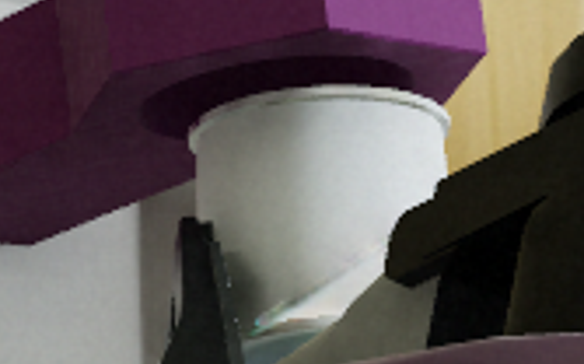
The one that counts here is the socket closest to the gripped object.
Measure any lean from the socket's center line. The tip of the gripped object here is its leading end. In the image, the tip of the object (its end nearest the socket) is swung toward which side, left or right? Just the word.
right
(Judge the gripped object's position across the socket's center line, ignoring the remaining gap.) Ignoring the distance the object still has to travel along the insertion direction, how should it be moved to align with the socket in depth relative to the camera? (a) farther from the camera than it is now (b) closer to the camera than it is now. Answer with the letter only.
b
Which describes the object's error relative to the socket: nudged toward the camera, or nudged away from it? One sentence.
It's nudged away from the camera.
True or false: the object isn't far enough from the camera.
False
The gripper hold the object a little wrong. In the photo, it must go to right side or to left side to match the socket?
Left side
